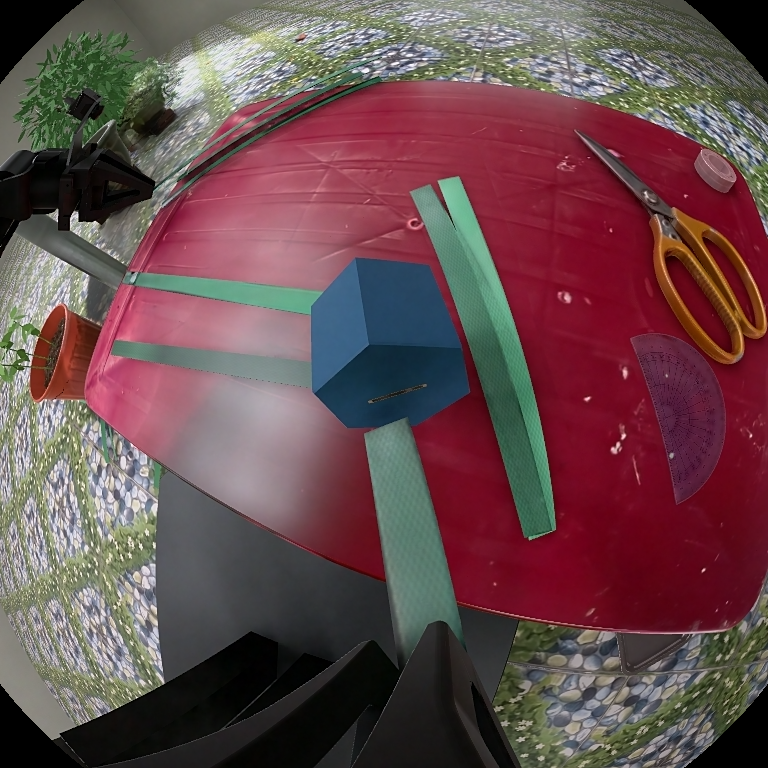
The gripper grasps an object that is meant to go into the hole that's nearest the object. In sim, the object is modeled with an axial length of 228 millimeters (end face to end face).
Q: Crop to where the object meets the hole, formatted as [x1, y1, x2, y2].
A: [220, 260, 530, 570]
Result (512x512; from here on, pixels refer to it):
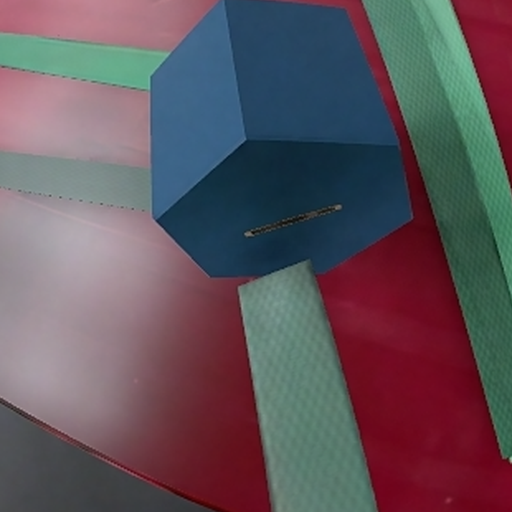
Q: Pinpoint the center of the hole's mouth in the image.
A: (292, 220)
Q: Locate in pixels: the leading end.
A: (274, 271)
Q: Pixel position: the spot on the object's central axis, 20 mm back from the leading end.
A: (287, 352)
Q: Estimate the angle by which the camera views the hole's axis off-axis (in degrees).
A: 58
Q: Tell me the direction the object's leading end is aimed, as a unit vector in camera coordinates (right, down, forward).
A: [-0.12, -0.65, 0.75]
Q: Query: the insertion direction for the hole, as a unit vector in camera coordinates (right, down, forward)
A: [-0.15, -0.82, 0.56]
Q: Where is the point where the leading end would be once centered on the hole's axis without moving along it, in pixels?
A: (297, 245)
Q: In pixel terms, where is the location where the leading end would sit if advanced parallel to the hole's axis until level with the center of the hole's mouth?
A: (269, 247)
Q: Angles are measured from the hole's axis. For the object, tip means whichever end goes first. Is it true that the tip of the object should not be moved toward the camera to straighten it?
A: No
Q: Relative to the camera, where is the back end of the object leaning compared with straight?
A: Toward the camera
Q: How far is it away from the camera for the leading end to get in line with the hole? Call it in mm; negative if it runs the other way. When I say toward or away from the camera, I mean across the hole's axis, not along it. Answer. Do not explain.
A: -9
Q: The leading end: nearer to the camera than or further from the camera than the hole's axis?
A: Further
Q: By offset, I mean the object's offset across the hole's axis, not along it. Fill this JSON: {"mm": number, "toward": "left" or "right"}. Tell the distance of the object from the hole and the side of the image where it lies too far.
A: {"mm": 5, "toward": "left"}
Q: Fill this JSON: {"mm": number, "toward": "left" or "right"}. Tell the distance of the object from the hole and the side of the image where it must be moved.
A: {"mm": 5, "toward": "right"}
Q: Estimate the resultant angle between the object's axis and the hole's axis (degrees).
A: 15
